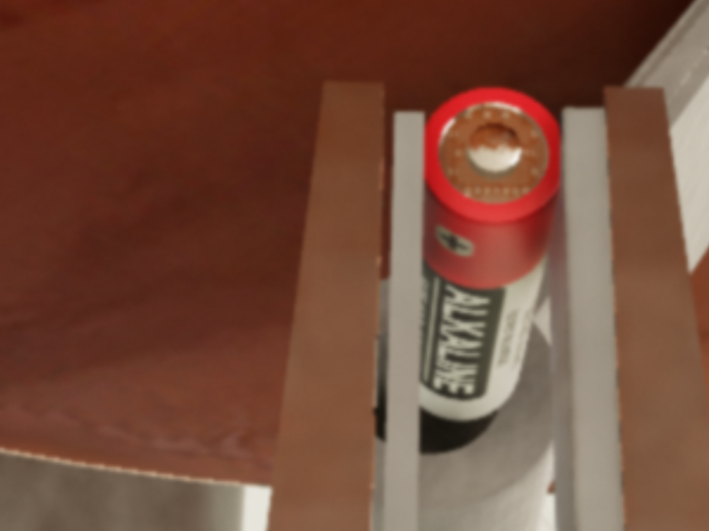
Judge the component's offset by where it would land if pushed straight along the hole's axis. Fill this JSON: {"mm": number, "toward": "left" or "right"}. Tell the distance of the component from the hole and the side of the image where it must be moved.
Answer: {"mm": 2.6, "toward": "left"}
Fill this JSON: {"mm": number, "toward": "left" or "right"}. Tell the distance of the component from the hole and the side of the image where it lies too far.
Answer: {"mm": 2.6, "toward": "right"}
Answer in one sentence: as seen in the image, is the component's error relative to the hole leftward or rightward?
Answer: Its error is rightward.
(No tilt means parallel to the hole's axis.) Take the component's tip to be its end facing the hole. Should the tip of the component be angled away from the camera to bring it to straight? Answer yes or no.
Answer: no
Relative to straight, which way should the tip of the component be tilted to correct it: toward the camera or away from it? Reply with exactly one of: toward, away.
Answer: toward
